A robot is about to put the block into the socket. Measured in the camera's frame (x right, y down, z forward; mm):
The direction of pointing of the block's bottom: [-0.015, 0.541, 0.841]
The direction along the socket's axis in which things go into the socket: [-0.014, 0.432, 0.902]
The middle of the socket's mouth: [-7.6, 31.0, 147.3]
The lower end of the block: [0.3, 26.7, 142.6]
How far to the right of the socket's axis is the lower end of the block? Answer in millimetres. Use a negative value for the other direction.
8

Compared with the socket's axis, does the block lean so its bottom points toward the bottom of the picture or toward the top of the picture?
Down

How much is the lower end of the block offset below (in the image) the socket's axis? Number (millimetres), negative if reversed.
-2
